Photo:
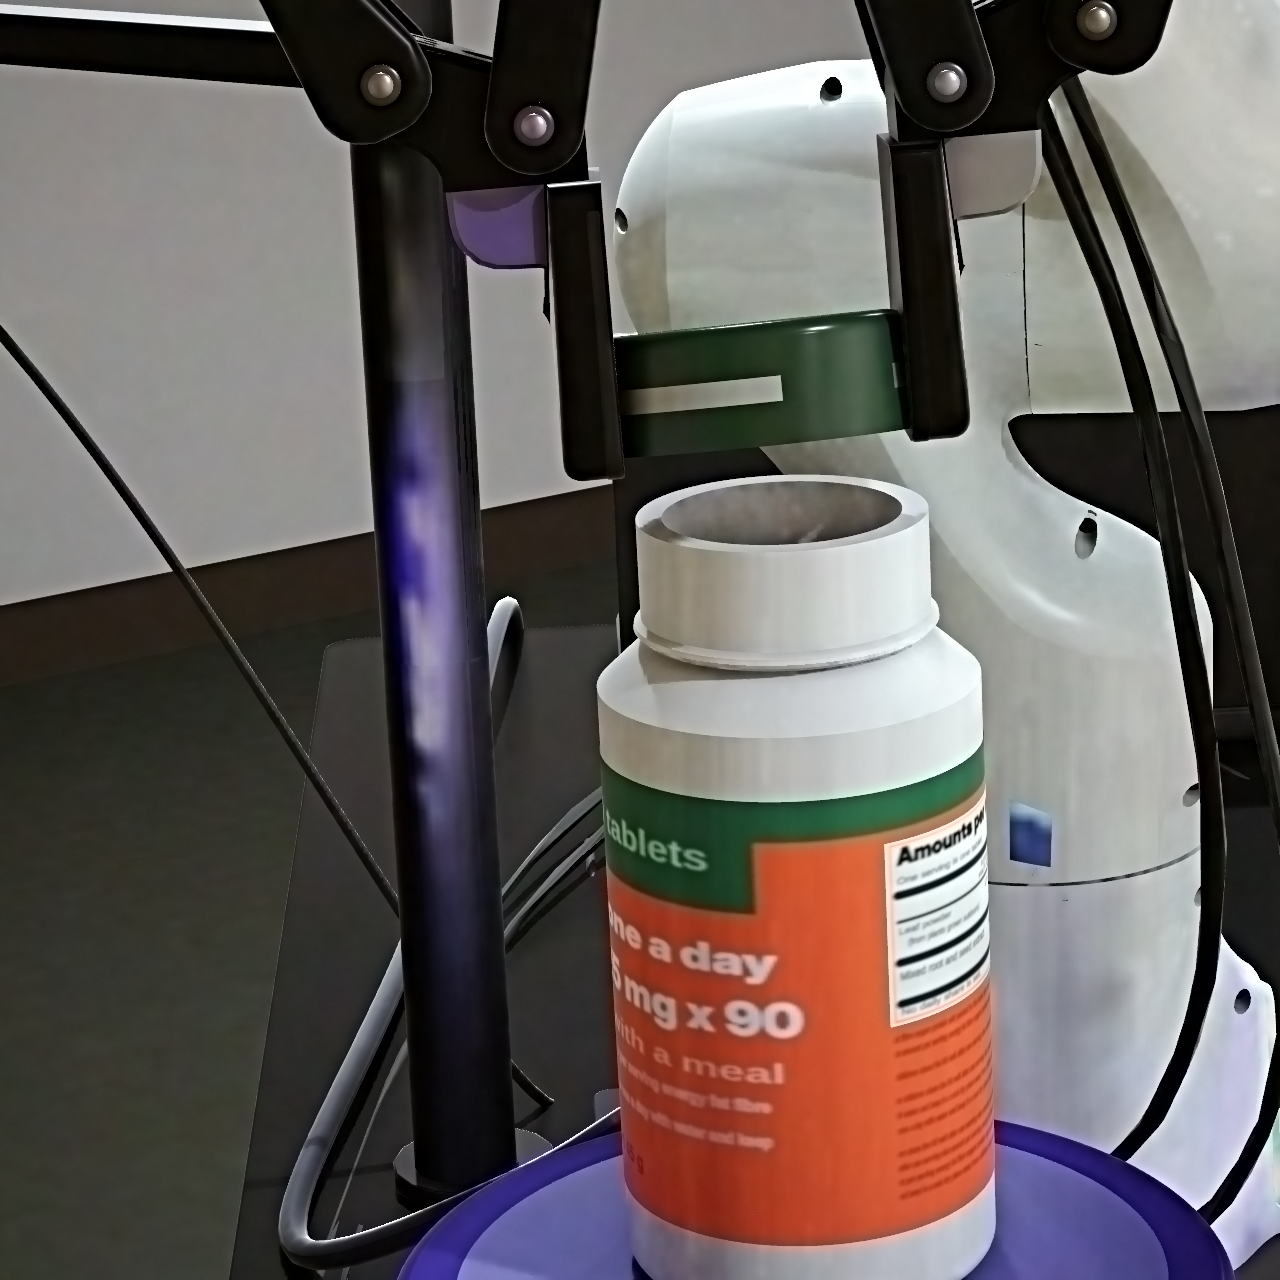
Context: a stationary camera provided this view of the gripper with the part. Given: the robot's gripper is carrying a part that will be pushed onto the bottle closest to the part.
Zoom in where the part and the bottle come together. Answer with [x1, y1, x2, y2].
[410, 90, 1060, 740]
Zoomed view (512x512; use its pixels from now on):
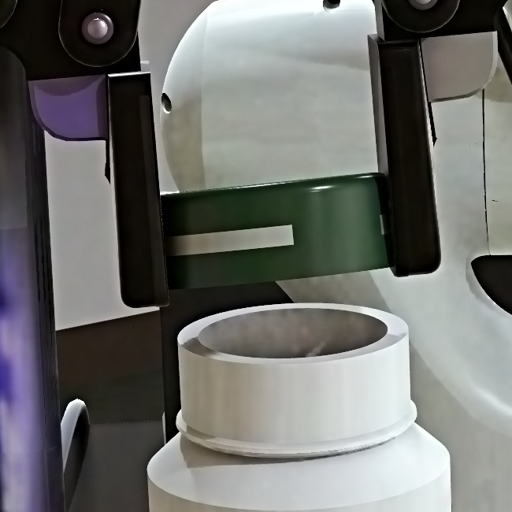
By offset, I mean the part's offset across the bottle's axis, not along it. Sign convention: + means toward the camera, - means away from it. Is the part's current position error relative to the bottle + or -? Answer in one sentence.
The error is +.
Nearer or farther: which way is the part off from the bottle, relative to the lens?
Nearer
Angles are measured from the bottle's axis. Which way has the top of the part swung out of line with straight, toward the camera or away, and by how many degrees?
Away from the camera, 13°
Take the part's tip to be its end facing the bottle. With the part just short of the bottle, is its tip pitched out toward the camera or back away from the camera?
Out toward the camera
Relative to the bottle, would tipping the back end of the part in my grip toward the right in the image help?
Yes
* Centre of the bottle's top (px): (292, 332)
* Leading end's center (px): (280, 277)
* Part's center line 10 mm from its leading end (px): (274, 215)
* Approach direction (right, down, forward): [0.05, 0.95, 0.29]
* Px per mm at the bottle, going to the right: 6.1
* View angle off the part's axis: 88°
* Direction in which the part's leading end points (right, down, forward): [0.10, 0.99, 0.08]
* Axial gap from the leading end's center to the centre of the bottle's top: 10.3 mm
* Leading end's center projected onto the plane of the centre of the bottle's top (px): (282, 338)
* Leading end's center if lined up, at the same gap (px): (290, 271)
